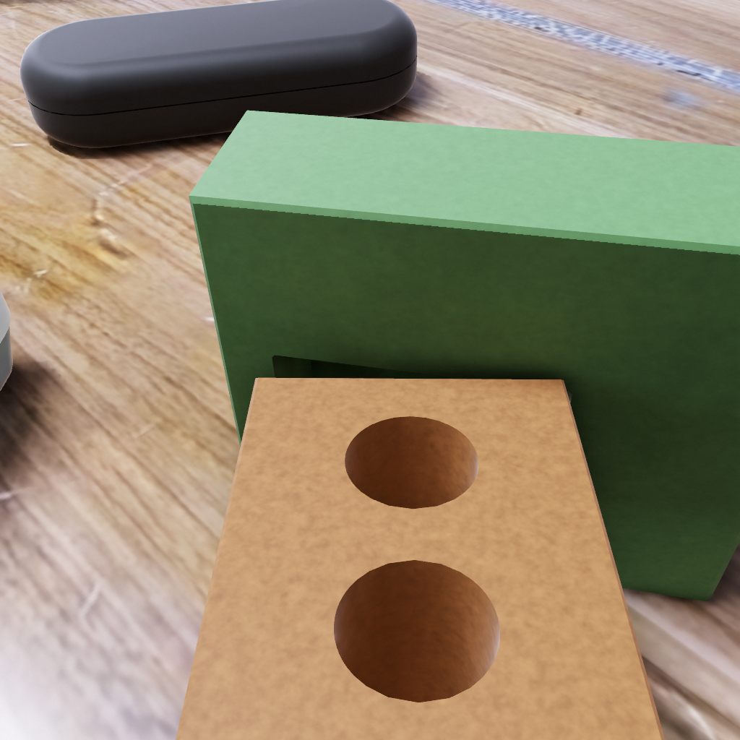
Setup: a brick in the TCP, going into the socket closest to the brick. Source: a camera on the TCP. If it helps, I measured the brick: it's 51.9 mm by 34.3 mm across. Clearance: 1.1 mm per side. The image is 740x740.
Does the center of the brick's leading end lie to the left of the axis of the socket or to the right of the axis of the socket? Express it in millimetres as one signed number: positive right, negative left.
-1.2

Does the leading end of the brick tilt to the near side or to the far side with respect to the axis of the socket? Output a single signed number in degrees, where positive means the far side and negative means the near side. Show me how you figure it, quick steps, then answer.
If it were straight, the brick would be seen about 50° from end-on
It's seen about 43° from end-on
Its back end leans 50 - 43 = 7° to the near side, so its leading end points to the far side
Answer: +7

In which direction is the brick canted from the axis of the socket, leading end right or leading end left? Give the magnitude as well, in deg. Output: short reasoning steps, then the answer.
Leading end at (407, 451)
50 mm back along its center line: (413, 712)
If it were straight, that would be at (345, 726)
The difference has a component of 62.2 px right
At about 7.51 px/mm, that's 62.2 / 7.51 = 8.3 mm
Its back end leans asin(8.3 / 50) = 10° that way, so its leading end points left
Answer: 10 degrees left

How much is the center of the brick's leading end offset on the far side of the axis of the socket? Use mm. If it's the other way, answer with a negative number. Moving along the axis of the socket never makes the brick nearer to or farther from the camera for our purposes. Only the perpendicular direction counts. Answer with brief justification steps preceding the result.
Leading end at (407, 451), socket at (415, 440)
Gap along the axis ≈ 8.1 mm
Pushed straight in, it lands at (414, 419)
Its miss has a component of 20.6 px to the near side
Scale that way ≈ 3.49 px/mm
Offset = 20.6 / 3.49 = 5.9 mm
Answer: -5.9

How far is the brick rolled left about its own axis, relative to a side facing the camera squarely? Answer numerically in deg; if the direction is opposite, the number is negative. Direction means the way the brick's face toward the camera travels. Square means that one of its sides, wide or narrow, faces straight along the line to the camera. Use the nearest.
-2
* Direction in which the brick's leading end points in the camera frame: [0.02, -0.60, 0.80]
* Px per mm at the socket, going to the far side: 3.4
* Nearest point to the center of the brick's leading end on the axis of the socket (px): (408, 473)
